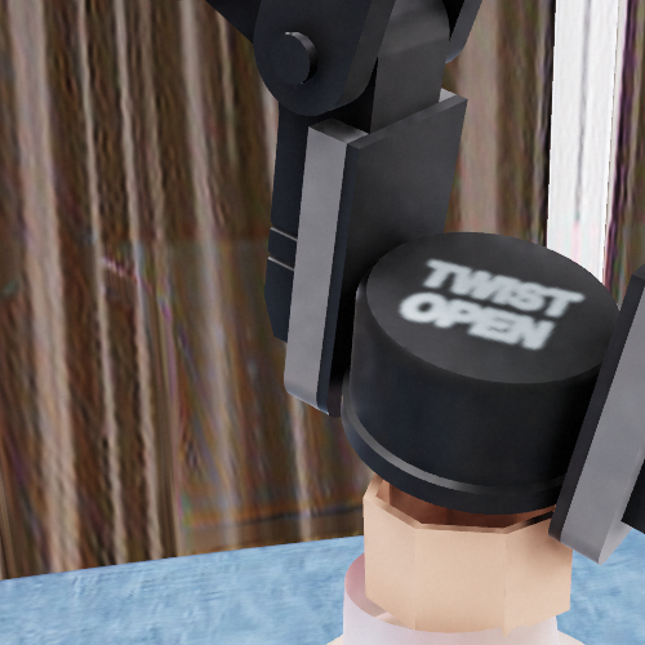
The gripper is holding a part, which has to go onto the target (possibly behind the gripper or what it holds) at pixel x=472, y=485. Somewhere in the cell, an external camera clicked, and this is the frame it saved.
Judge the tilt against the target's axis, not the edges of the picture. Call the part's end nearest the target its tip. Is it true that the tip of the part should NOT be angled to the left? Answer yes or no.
yes
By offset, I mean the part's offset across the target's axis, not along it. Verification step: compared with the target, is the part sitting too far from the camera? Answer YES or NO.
YES
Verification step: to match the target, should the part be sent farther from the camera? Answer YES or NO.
NO
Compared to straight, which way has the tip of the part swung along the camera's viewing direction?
Away from the camera
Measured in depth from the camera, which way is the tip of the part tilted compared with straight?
Away from the camera
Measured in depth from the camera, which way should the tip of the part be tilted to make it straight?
Toward the camera
